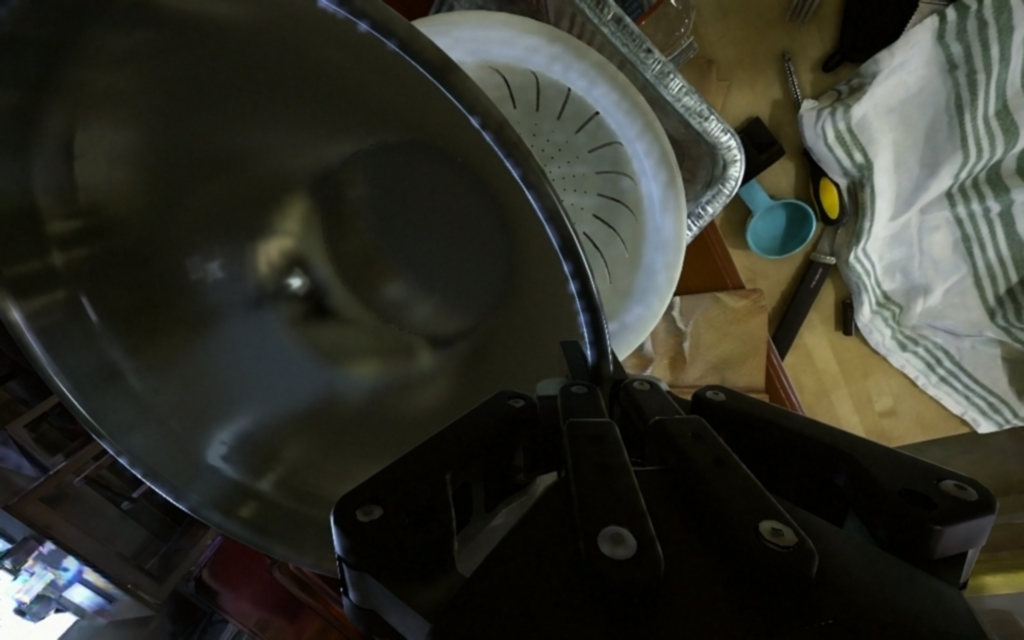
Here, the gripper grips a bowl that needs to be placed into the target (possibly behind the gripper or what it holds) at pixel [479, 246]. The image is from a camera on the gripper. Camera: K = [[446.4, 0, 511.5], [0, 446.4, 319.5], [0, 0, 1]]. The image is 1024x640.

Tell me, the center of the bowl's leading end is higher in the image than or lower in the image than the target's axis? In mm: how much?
higher, 8.8 mm
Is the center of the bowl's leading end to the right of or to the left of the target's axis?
left
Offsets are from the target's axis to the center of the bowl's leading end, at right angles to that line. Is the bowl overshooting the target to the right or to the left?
left
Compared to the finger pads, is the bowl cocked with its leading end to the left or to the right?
right
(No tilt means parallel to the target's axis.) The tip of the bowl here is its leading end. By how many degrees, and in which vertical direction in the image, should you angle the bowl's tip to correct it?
3.6° up
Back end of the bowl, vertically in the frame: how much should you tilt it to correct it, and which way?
3.6°, down
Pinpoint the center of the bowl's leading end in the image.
(413, 247)
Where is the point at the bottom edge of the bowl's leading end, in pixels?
(422, 337)
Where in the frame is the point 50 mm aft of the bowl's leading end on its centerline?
(374, 278)
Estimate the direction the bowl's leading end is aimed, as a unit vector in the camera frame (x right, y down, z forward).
[0.23, -0.46, 0.85]
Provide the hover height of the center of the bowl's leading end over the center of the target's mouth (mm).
31.0 mm
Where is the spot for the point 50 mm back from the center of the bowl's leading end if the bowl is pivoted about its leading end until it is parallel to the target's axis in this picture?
(375, 283)
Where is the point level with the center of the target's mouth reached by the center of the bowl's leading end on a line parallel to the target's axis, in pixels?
(432, 230)
